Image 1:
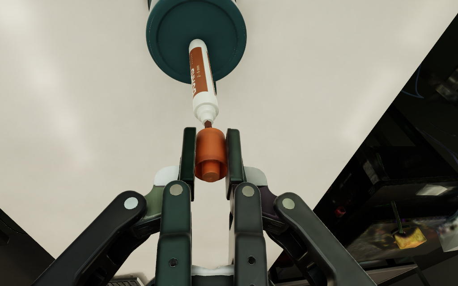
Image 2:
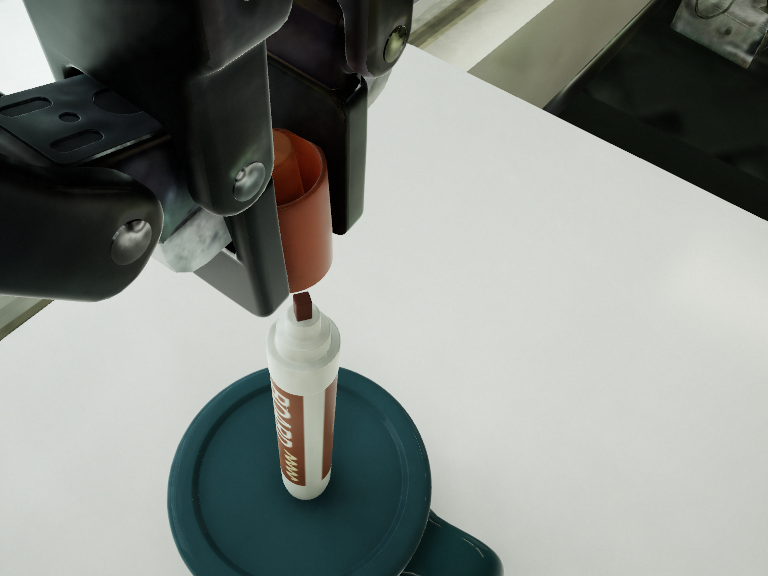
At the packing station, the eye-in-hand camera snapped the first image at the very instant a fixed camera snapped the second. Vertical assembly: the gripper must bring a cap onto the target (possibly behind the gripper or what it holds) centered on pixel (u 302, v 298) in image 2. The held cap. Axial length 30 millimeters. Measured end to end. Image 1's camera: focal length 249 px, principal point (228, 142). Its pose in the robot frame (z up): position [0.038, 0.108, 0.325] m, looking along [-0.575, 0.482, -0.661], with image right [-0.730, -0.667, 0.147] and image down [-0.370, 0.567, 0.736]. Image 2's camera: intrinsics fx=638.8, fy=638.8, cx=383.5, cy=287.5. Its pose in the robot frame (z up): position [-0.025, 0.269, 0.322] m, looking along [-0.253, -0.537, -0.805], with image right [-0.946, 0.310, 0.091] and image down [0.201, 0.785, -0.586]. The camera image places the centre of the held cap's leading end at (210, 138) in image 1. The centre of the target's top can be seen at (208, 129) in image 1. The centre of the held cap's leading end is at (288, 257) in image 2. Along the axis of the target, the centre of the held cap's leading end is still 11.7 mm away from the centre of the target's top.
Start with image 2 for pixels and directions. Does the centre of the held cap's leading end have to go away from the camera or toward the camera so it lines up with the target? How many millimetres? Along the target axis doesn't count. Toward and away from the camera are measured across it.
Toward, 2.2 mm
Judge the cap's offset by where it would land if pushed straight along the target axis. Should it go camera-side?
Yes.
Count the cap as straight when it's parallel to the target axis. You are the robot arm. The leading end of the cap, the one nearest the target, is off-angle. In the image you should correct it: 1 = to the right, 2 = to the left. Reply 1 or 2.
2
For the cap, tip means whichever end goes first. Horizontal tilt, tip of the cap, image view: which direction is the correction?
Left
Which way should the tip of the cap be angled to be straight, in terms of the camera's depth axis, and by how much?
Toward the camera, 2°
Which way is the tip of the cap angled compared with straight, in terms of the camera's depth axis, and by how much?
Away from the camera, 2°
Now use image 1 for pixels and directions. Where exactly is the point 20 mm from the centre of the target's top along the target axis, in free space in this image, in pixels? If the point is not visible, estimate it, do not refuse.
(211, 152)
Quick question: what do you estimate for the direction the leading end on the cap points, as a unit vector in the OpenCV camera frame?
[-0.06, -0.70, 0.71]
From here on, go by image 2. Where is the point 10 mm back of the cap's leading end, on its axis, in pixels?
(282, 226)
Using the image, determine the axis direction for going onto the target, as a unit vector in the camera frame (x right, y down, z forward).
[-0.09, 0.59, 0.81]
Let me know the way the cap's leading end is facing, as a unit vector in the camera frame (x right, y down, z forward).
[0.01, 0.55, 0.84]
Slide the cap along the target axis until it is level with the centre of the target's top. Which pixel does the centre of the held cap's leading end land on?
(290, 290)
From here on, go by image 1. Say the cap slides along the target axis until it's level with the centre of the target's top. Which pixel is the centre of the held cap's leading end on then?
(208, 125)
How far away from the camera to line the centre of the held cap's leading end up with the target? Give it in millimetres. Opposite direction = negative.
3.4
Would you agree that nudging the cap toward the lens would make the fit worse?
Yes
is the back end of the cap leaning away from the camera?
no
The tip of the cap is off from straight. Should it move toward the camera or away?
toward
